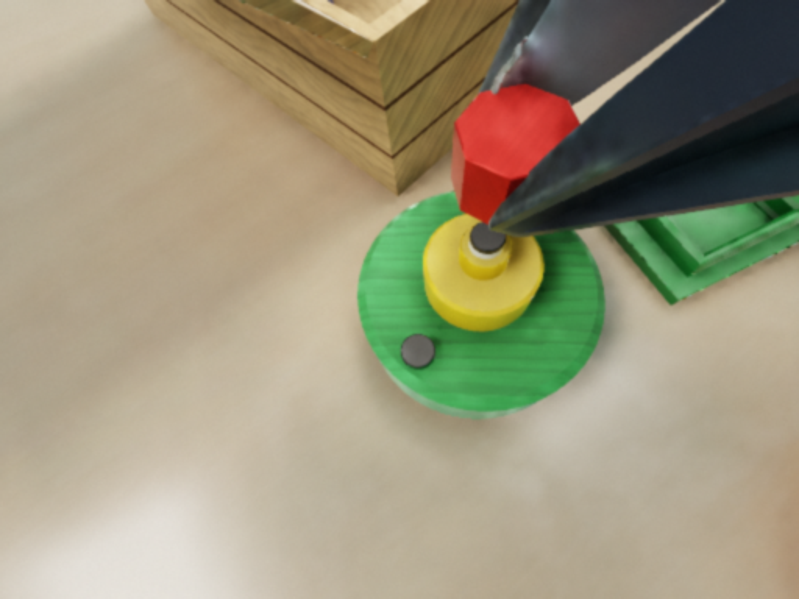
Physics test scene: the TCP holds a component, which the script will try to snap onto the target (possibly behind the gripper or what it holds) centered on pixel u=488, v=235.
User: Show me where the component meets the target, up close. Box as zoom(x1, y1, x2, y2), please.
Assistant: zoom(400, 80, 610, 290)
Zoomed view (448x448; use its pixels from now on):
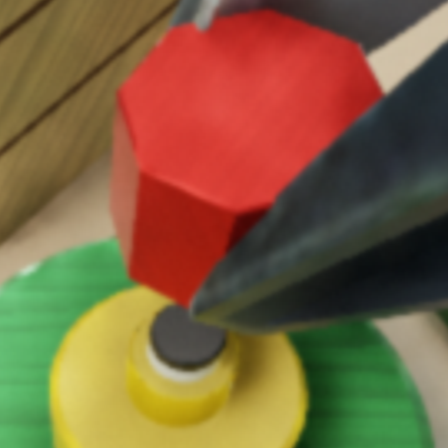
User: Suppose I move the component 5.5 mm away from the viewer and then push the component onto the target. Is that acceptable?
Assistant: Not yet. That move goes the wrong way. Shift the component 5.5 mm toward the viewer. Then push it straight on.
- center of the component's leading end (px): x=221, y=226
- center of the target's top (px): x=188, y=331
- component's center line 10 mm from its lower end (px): x=241, y=147
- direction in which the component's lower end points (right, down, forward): [0.09, 0.38, 0.92]
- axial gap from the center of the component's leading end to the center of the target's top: 10.3 mm
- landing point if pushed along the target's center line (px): x=205, y=290
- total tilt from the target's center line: 1°
